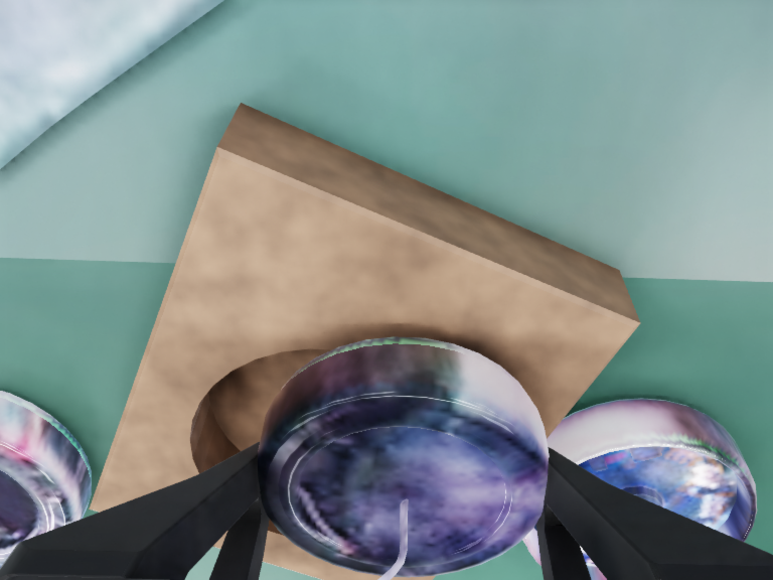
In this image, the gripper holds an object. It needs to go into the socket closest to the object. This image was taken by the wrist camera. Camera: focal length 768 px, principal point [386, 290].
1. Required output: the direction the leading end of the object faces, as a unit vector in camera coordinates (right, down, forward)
[0.03, -0.61, 0.79]
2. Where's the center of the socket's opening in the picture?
[326, 455]
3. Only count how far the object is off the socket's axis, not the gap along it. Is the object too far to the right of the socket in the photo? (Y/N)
Y
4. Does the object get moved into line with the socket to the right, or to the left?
left
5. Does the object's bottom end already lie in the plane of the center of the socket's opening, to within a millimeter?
no
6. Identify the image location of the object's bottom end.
[403, 436]
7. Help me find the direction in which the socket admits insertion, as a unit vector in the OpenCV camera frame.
[0.03, -0.56, 0.83]
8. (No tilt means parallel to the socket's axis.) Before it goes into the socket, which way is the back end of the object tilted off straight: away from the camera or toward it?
The back end is tilted 3° away from the camera.
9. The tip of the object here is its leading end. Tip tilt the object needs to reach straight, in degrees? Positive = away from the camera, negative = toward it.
+3°
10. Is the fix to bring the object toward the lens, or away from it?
Away from the lens, 13.8 mm.
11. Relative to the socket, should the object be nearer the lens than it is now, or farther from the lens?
Farther
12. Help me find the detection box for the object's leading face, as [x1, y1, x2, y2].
[269, 336, 538, 518]
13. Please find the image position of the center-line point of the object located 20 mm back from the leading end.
[401, 508]
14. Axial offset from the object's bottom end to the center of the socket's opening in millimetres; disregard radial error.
5.3 mm
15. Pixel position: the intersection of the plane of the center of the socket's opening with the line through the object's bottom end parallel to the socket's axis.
[403, 420]
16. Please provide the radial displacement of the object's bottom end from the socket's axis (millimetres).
22.6
